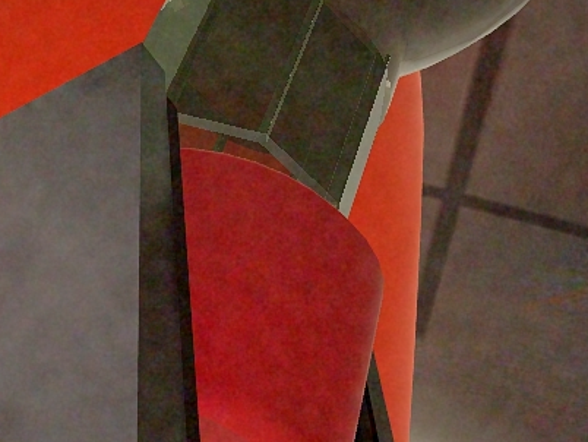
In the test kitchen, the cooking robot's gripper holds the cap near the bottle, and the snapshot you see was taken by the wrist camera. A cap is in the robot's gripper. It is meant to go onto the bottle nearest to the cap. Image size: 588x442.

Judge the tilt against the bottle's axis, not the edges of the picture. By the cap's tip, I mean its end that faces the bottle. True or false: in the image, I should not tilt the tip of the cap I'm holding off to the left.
True
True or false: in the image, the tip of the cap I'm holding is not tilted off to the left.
False
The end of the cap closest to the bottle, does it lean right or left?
It leans left.
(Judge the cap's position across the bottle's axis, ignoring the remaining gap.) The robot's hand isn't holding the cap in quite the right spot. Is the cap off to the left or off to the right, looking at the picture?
It's off to the right.
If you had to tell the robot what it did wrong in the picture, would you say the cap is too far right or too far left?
I'd say it's too far right.
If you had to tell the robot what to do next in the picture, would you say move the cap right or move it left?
I'd say move it left.
